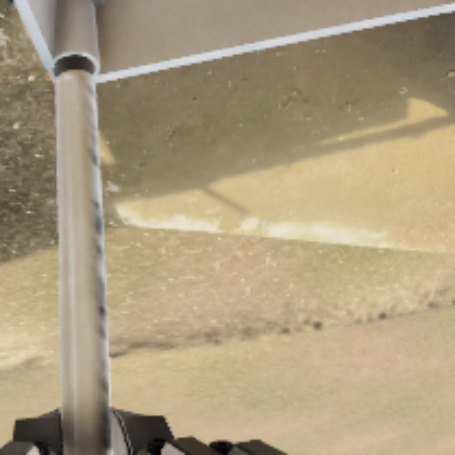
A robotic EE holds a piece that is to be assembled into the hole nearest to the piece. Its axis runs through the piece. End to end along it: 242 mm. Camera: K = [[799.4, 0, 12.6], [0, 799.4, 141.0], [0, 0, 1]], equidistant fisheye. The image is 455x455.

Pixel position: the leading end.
(75, 81)
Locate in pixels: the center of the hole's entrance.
(74, 69)
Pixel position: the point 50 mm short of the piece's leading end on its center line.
(80, 205)
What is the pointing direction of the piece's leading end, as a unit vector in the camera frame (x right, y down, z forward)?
[0.01, -0.83, 0.55]
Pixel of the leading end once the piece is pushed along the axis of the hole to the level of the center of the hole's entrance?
(74, 76)
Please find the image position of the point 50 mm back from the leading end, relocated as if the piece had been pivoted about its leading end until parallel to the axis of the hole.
(81, 199)
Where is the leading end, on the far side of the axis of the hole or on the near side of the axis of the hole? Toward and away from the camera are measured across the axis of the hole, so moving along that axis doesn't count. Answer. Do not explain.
far side
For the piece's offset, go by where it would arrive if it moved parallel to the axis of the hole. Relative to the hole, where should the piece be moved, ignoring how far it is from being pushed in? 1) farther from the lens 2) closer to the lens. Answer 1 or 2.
2
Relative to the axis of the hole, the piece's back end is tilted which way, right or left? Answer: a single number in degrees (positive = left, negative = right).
1
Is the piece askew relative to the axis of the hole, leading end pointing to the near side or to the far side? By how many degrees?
near side, 4 degrees
